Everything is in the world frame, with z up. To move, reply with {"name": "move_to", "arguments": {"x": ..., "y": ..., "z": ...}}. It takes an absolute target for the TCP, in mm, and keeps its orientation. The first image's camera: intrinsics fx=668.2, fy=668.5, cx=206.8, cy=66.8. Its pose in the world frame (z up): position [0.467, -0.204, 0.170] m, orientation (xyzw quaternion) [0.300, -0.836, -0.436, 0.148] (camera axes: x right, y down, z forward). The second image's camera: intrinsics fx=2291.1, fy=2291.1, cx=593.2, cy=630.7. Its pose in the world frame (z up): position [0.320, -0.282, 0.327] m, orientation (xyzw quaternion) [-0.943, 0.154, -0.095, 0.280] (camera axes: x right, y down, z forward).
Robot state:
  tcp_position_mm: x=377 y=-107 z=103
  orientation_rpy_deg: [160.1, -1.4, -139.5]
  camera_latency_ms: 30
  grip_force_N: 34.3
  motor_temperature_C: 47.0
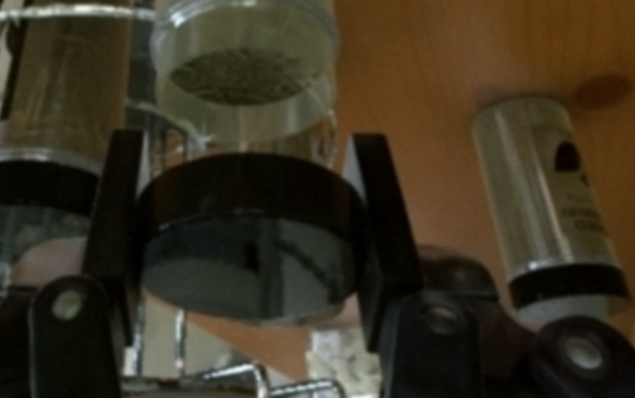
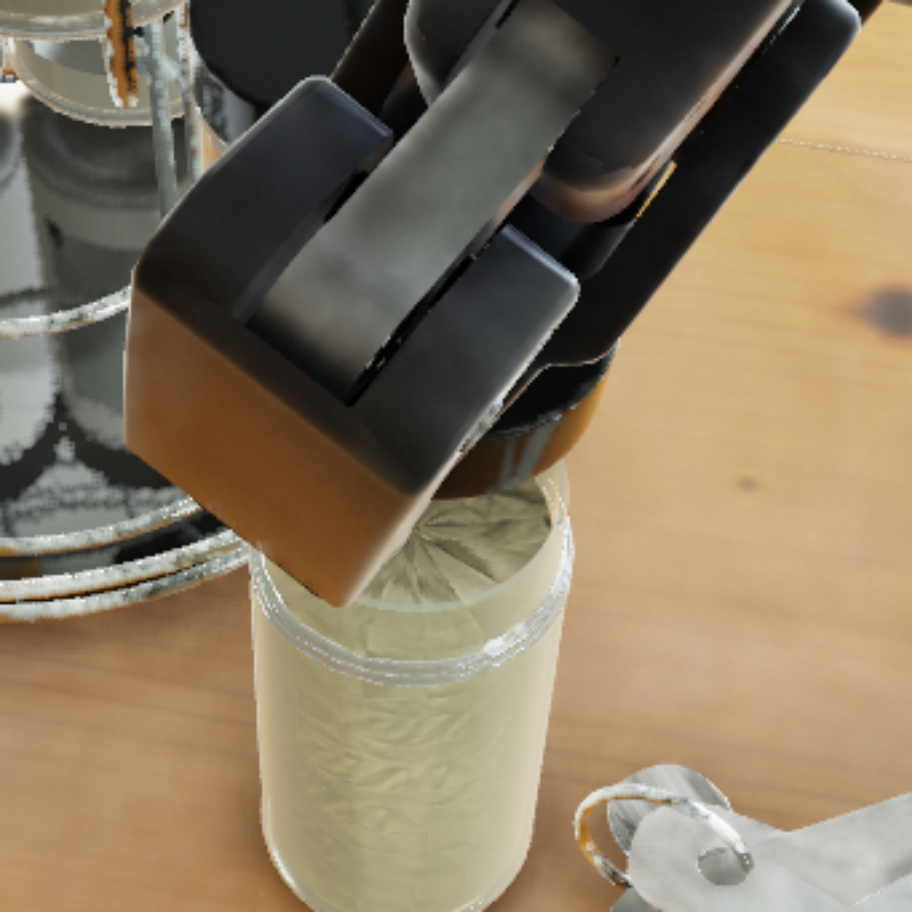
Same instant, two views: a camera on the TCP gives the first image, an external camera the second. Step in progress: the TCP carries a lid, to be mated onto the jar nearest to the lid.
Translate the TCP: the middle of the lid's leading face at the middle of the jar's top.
{"name": "move_to", "arguments": {"x": 377, "y": -107, "z": 75}}
